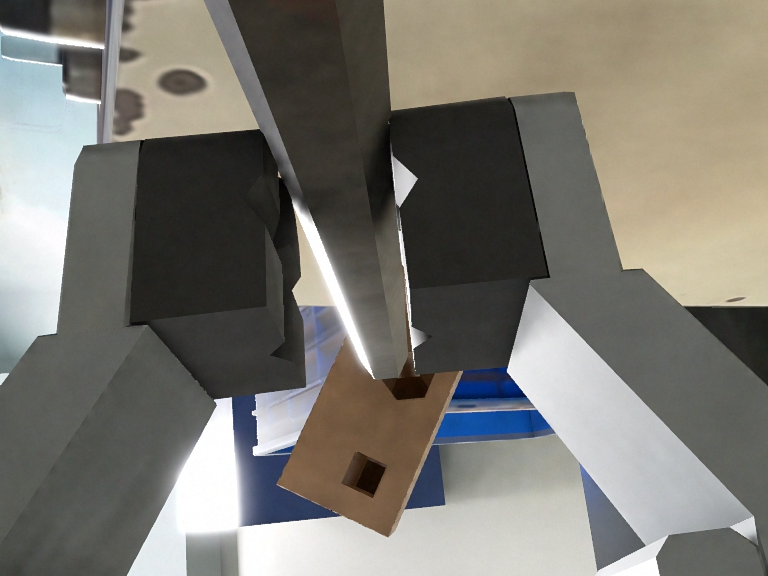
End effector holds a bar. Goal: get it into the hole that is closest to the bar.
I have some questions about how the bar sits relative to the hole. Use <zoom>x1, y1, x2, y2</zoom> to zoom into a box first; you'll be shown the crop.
<zoom>300, 290, 460, 450</zoom>
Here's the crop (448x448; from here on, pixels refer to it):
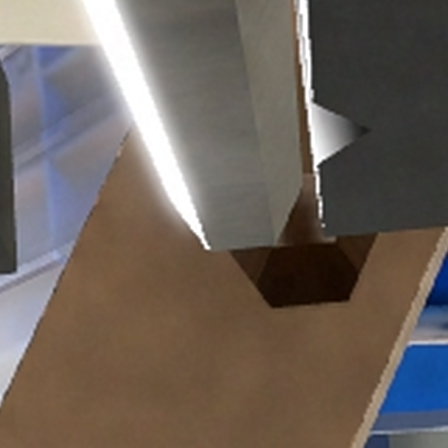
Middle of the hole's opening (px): (301,239)
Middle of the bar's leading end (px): (237,191)
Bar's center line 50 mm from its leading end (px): (198,37)
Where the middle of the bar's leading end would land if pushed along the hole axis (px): (245,221)
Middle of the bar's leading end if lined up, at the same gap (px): (297,211)
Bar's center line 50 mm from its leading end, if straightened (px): (188,25)

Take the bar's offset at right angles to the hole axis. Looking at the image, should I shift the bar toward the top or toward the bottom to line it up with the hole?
Shift it toward the bottom of the image.

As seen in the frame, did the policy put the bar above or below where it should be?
Above

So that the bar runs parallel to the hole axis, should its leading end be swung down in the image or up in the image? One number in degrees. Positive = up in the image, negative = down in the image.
-1

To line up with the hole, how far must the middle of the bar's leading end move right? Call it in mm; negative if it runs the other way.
5

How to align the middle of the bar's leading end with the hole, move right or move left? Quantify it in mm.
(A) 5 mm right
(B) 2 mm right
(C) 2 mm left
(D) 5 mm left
A
